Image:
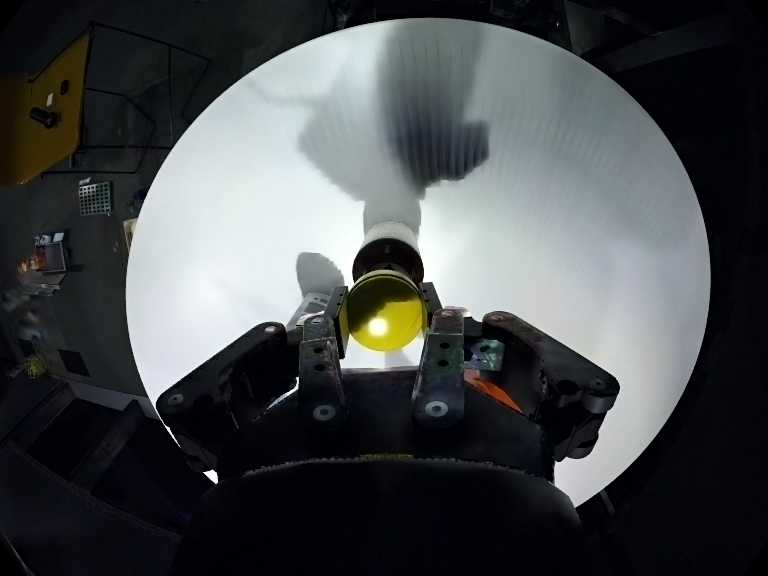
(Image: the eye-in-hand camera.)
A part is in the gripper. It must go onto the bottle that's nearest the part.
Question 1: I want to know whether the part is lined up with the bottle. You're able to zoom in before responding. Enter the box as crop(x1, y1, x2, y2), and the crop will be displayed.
crop(320, 220, 460, 360)
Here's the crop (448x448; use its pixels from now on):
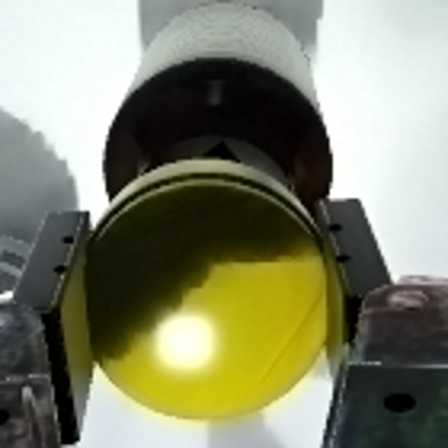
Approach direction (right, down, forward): [0.04, -0.36, 0.93]
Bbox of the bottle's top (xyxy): [131, 135, 295, 289]
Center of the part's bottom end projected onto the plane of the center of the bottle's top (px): [211, 214]
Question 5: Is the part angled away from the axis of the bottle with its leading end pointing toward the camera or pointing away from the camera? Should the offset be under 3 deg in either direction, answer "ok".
Away
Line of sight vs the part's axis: 19 deg
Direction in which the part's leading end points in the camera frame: [-0.01, -0.28, 0.96]
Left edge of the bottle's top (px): [130, 206]
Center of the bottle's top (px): [213, 214]
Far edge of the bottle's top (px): [206, 289]
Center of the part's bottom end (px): [205, 277]
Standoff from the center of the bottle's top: 28.6 mm
